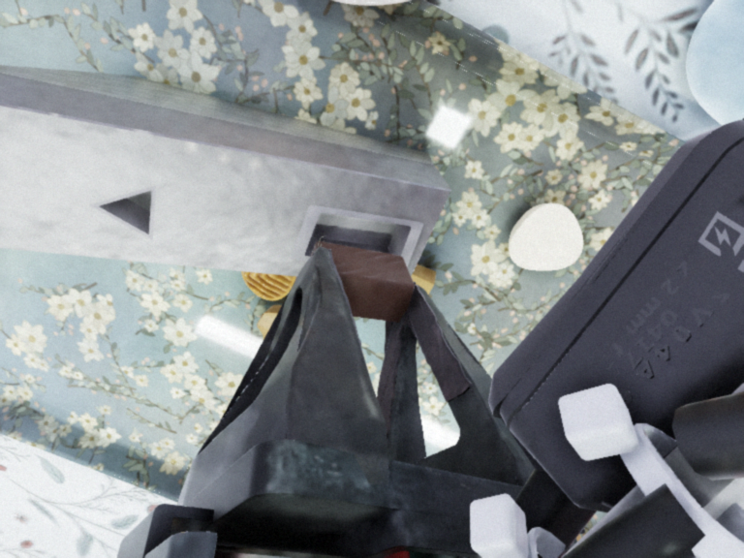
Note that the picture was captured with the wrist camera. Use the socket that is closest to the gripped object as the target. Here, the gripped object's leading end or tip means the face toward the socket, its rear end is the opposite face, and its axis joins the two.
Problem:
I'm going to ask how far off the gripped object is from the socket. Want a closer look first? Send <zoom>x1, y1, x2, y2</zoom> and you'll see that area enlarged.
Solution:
<zoom>200, 160, 460, 420</zoom>
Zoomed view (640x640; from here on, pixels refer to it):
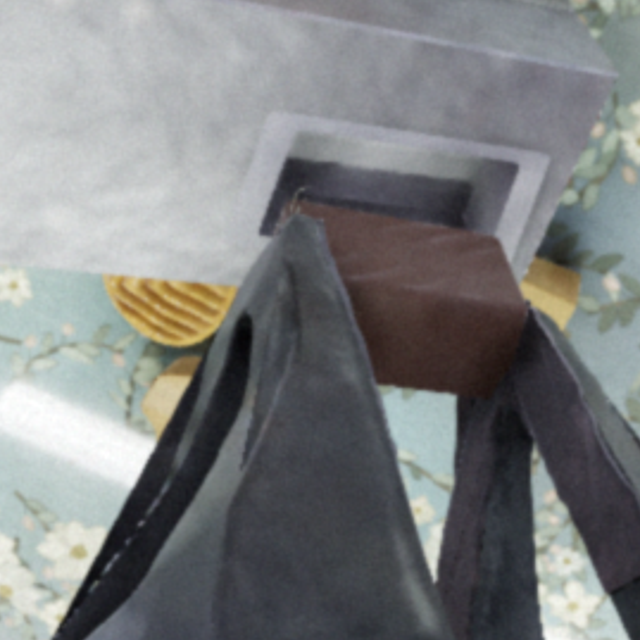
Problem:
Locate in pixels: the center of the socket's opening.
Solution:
[393, 199]
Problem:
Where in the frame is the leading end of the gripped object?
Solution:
[379, 254]
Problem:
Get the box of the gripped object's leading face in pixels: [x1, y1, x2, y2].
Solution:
[258, 197, 490, 311]
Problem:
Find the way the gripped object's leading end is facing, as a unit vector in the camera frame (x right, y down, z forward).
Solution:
[-0.17, -0.57, 0.80]
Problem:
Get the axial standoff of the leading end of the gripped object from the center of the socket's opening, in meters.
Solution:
0.0109
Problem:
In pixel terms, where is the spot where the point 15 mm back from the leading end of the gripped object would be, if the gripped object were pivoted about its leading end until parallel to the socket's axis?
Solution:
[403, 322]
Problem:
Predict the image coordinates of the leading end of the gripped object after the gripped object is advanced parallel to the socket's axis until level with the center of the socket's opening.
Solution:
[364, 210]
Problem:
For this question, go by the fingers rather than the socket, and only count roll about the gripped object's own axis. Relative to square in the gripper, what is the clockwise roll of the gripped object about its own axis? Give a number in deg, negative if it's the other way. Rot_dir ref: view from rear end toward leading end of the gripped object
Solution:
-14
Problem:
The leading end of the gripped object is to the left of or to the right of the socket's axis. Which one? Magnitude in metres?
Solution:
0.0048 m left
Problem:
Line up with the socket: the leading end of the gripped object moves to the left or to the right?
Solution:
Right
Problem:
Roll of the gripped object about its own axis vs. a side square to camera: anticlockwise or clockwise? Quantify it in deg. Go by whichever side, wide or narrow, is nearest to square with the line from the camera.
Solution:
29 degrees clockwise
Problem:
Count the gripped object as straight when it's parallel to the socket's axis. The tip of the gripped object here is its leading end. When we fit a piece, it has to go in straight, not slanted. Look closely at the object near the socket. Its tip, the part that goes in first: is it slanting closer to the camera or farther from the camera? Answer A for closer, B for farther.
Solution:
B
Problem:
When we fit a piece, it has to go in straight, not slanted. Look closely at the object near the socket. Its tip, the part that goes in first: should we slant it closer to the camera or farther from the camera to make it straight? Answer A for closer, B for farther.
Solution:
A
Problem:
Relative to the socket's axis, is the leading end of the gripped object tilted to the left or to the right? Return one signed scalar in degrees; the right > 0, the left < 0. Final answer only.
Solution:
2
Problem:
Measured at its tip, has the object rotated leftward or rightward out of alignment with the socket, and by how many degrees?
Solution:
Rightward, 2°
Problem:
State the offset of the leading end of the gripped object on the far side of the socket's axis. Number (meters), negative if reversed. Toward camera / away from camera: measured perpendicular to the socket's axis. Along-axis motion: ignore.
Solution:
0.0002
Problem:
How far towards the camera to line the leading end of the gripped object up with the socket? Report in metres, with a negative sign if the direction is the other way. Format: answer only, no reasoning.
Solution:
0.0002
